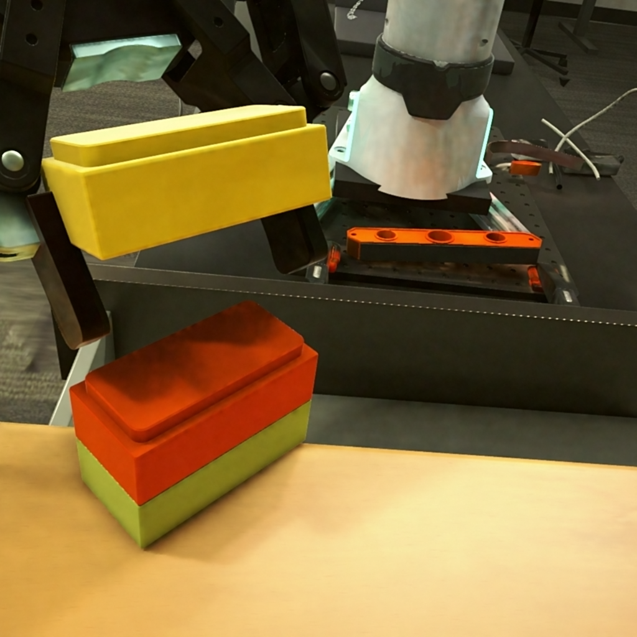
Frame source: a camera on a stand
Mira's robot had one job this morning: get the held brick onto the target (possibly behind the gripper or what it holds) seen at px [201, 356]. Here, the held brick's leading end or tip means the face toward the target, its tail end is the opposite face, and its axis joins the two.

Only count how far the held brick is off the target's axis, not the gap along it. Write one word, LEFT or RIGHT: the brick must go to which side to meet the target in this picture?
RIGHT
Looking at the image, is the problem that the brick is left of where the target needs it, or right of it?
It's left of it.
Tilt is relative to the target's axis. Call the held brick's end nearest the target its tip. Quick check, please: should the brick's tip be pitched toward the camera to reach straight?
No
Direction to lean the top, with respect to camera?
Toward the camera.
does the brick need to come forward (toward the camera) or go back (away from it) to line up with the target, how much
forward, 11.6 mm
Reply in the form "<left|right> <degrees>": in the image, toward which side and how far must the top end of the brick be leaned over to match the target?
right 10
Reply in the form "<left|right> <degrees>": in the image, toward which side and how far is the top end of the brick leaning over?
left 10
